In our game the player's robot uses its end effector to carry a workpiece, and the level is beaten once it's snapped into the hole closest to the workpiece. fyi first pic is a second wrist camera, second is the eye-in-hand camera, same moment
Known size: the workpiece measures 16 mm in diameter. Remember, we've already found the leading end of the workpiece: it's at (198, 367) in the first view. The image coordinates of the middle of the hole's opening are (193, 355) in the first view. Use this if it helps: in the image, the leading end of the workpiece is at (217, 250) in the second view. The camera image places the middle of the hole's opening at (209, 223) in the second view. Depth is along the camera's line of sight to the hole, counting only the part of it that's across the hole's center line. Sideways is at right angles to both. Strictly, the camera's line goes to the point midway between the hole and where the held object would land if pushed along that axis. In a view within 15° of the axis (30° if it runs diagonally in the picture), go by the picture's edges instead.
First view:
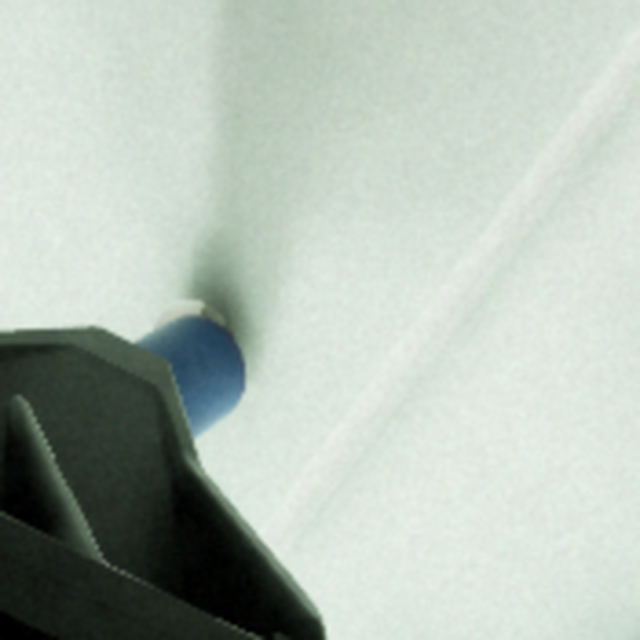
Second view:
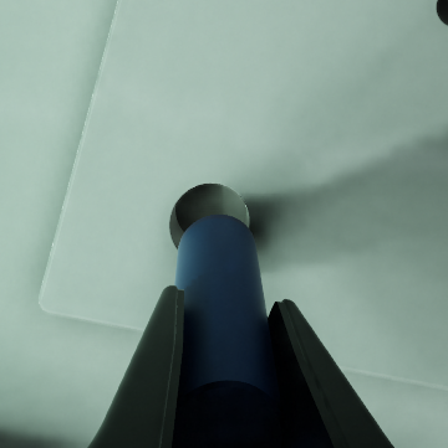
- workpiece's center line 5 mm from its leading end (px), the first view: (185, 376)
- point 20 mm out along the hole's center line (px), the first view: (117, 381)
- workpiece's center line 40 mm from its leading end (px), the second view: (221, 389)
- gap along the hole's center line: 5.2 mm
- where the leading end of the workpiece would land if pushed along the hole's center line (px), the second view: (217, 242)
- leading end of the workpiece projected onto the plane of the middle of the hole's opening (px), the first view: (217, 361)
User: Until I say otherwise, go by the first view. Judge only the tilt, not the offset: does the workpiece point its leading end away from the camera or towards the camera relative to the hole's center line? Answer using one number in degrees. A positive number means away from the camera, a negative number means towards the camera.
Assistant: 8
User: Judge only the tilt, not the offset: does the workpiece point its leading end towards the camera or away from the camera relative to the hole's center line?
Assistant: away
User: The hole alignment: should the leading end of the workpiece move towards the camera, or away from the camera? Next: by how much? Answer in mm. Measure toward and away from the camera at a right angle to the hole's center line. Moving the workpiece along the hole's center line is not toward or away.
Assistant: away, 4.0 mm
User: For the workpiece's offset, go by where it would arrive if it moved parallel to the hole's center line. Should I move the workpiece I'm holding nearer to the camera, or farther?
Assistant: I should move it farther.
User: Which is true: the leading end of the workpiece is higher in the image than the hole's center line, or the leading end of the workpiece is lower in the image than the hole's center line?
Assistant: lower
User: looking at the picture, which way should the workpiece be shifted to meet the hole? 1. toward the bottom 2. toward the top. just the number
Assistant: 2
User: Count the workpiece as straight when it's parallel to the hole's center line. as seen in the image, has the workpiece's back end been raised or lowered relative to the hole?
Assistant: it's been lowered.
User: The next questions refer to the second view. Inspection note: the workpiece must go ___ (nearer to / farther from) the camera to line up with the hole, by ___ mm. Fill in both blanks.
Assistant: Nearer to, 4.0 mm
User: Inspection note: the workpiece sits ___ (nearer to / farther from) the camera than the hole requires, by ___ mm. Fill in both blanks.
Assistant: Farther from, 4.0 mm
